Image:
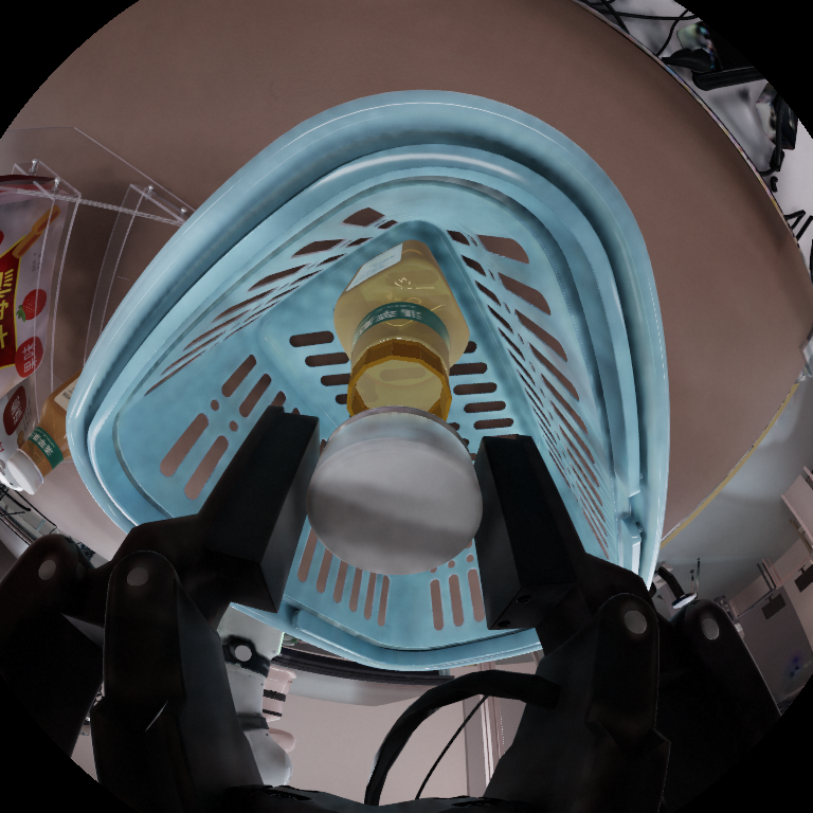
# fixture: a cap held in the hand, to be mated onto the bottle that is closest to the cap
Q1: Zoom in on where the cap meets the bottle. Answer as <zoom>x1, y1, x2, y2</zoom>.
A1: <zoom>200, 320, 510, 630</zoom>
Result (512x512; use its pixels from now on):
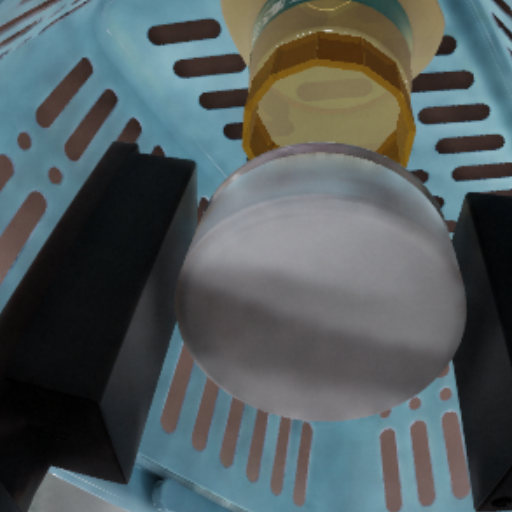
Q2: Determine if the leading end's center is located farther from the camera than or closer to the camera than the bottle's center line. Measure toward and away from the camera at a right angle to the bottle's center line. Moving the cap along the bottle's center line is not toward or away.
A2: Farther
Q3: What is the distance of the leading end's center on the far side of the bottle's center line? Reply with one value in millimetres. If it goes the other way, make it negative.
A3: 4.2
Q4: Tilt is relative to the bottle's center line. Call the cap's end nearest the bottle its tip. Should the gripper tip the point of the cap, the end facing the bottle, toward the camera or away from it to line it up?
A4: Toward the camera
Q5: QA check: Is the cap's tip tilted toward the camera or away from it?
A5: The tip is tilted 12° away from the camera.
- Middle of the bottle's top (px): [327, 138]
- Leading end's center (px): [323, 259]
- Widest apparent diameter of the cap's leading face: 252 px
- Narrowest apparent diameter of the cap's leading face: 210 px
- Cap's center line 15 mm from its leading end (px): [319, 322]
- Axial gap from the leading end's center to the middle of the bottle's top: 27.4 mm
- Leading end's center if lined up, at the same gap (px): [323, 239]
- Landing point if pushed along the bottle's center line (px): [327, 157]
